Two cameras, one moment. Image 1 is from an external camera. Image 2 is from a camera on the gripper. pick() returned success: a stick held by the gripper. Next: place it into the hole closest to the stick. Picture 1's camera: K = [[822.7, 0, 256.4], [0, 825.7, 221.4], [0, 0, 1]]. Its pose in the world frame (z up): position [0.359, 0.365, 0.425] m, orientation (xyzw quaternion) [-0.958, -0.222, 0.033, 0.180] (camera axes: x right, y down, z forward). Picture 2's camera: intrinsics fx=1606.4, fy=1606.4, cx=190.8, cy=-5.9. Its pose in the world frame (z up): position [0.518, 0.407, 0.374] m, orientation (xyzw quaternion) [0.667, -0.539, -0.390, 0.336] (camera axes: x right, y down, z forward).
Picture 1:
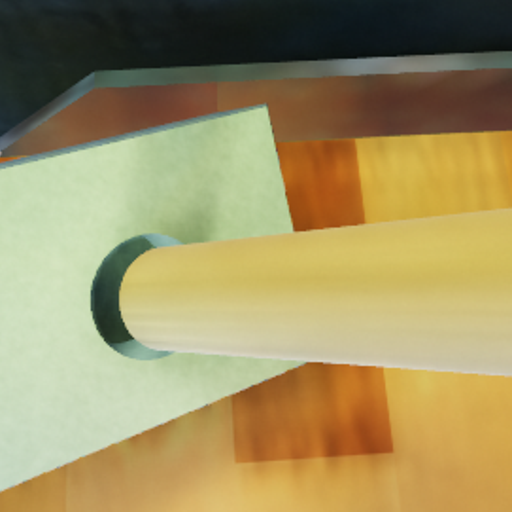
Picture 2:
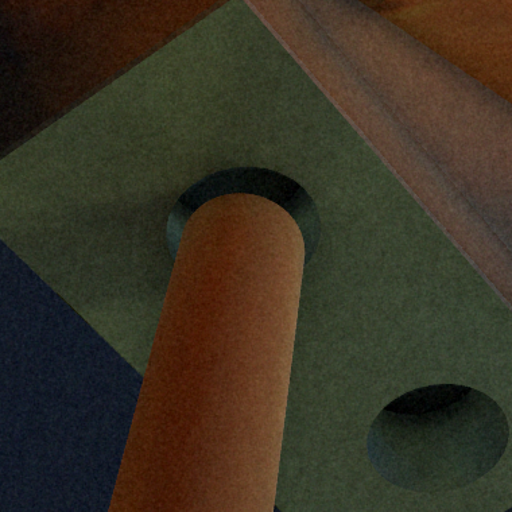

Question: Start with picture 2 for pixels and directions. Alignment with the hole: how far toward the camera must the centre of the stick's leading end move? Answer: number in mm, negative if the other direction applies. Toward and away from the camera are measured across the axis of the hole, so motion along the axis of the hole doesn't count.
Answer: -0.4
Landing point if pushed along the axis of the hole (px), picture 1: x=153, y=295
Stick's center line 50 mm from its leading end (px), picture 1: x=431, y=298
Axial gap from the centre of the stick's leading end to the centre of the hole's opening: 3.6 mm
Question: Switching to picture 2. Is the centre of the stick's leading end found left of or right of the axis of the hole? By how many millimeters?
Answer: Left, 0.3 mm
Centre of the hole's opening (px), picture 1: x=151, y=297
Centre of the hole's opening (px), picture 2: x=243, y=231
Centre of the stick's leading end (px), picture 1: x=163, y=298
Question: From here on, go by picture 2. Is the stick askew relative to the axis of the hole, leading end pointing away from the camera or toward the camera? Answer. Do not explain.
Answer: Away
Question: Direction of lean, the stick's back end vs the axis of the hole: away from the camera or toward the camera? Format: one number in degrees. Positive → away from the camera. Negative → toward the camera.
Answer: -7
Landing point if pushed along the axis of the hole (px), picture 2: x=240, y=229
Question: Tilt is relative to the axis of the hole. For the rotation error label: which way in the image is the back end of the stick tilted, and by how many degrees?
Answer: Left, 8°
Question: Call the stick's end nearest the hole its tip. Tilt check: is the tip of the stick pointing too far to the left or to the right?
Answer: right
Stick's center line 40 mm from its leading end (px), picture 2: x=206, y=452
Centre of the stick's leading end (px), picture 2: x=242, y=246
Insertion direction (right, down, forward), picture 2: [-0.04, -0.46, 0.89]
